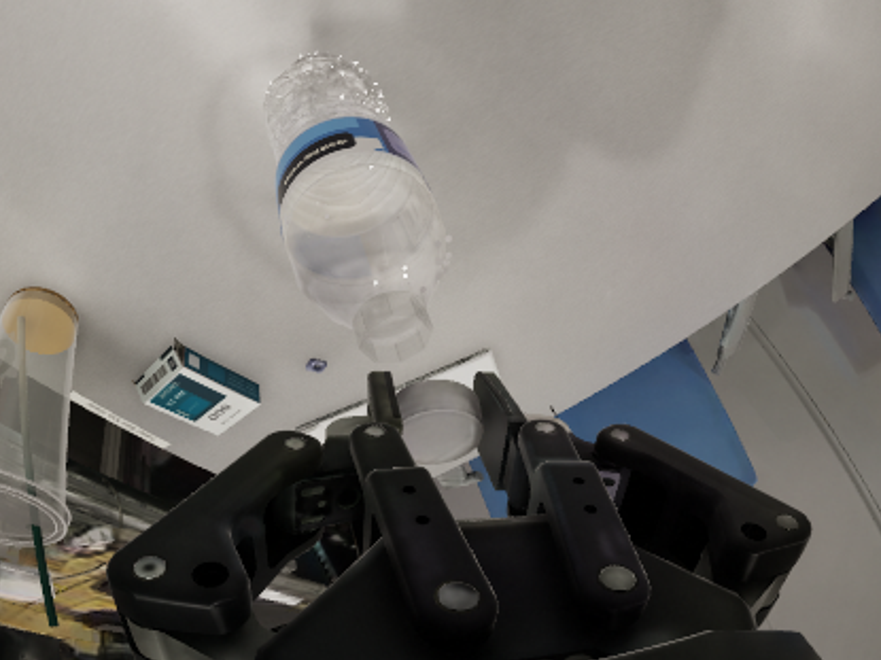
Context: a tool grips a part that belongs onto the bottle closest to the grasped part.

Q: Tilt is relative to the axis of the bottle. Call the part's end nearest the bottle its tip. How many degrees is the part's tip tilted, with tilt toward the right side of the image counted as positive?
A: 8°

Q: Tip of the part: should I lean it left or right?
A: Left.

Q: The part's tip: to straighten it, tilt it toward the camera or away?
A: Toward, by 6°.

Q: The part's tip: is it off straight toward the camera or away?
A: Away, by 6°.

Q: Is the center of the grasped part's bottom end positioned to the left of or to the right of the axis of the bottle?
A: right

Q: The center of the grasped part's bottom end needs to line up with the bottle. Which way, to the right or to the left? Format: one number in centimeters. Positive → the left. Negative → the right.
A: 0.40

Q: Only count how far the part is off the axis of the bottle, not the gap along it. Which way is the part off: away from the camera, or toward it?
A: away
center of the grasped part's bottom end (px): [432, 408]
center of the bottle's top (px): [396, 339]
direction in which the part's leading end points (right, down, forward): [0.00, -0.65, 0.76]
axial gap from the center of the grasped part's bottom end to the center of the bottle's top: 1.93 cm
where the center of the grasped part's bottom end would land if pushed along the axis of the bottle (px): [417, 362]
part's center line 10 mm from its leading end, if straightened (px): [440, 435]
